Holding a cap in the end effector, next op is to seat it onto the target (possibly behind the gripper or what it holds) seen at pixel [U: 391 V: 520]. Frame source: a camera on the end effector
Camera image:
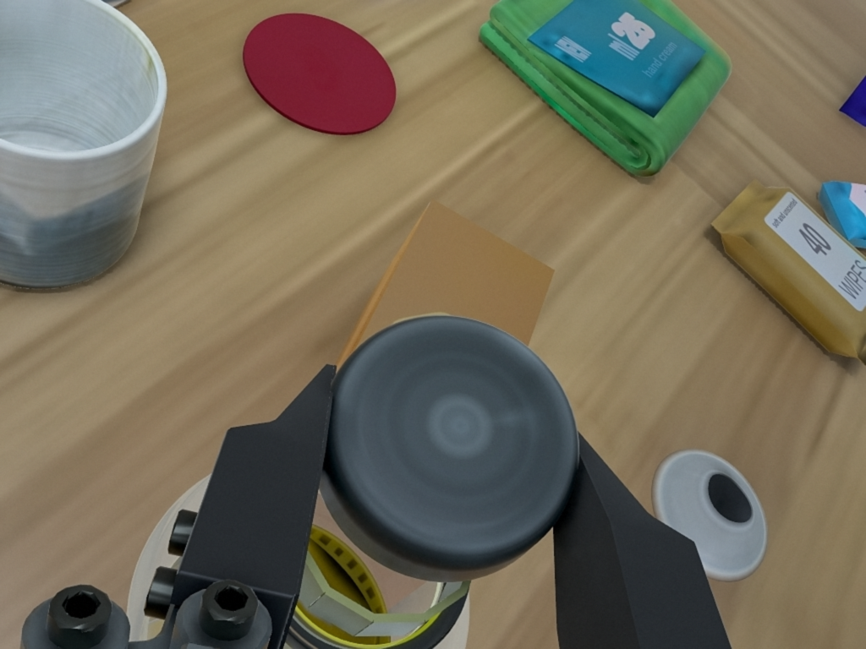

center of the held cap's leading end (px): (439, 454)
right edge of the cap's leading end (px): (559, 468)
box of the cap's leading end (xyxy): [312, 340, 559, 583]
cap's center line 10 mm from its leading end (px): (454, 433)
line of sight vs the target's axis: 28°
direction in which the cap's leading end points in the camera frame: [-0.23, 0.44, 0.87]
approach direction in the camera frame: [-0.39, 0.50, 0.78]
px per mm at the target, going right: 5.5

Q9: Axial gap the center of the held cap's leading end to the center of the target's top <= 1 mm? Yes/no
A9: no
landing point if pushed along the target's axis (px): (401, 491)
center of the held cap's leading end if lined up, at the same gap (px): (430, 484)
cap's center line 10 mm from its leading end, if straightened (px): (464, 429)

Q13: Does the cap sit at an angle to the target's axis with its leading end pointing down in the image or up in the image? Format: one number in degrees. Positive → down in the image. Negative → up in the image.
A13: -5

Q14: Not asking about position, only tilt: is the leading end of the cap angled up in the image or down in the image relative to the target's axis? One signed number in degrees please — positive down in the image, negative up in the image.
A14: -5

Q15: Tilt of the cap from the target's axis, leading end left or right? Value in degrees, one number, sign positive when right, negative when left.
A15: 9

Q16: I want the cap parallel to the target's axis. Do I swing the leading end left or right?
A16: left

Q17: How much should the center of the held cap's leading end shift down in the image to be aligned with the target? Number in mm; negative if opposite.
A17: 5.5

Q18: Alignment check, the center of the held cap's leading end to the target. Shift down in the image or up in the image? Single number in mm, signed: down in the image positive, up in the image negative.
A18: 5.5

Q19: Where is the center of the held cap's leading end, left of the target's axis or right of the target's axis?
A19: right

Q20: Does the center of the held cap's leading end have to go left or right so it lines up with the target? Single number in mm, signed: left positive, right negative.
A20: 1.6
